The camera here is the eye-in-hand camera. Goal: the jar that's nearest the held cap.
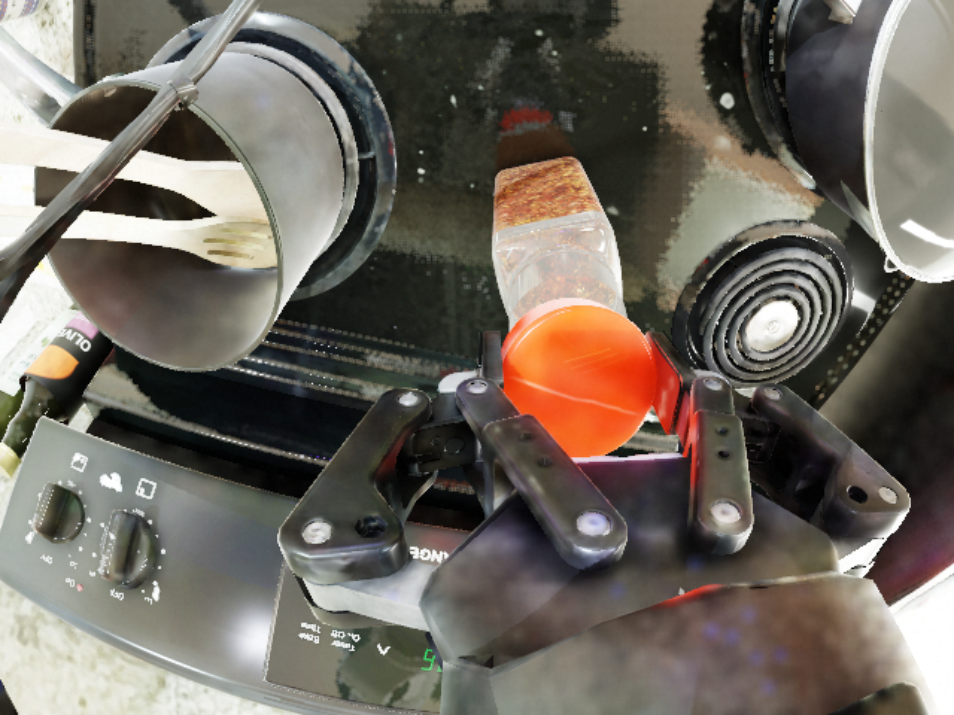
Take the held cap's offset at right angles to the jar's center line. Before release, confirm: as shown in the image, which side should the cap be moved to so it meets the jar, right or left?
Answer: Right
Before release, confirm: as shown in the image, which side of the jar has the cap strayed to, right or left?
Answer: Left
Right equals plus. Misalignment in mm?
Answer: -2 mm
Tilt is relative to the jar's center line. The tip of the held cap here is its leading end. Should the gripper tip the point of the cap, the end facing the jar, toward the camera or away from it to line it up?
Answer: Toward the camera
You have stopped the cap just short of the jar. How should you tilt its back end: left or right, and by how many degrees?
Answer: Left, 7°
